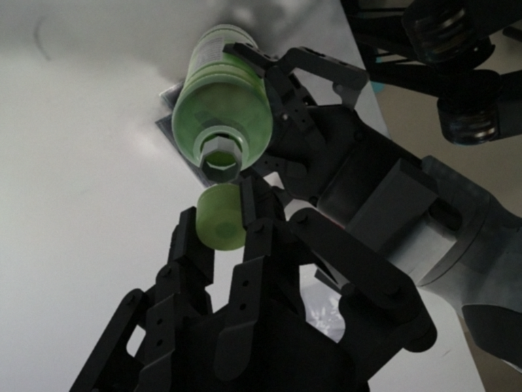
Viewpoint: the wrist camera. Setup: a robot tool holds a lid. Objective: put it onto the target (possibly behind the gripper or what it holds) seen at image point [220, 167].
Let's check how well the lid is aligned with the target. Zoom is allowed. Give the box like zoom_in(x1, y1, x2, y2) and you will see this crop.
zoom_in(140, 100, 290, 250)
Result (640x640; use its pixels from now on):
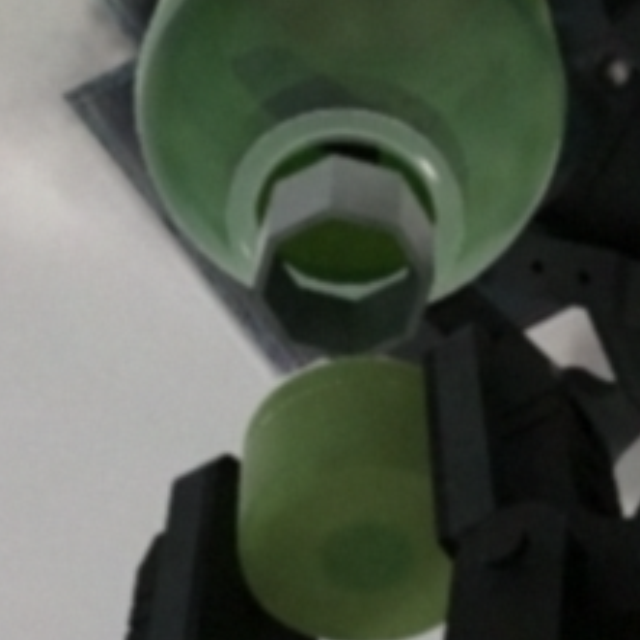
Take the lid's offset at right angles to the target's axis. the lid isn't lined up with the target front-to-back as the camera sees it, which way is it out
back, away from the camera
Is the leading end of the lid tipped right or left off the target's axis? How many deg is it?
left, 1.5 degrees
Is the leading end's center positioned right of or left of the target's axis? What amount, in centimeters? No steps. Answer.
right, 0.38 cm
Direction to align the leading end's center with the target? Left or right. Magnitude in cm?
left, 0.38 cm
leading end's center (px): (365, 458)
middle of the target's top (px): (342, 289)
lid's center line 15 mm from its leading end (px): (366, 540)
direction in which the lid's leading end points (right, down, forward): [-0.08, -0.59, 0.80]
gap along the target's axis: 2.72 cm
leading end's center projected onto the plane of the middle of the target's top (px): (369, 336)
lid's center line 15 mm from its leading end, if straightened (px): (363, 537)
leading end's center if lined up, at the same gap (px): (335, 408)
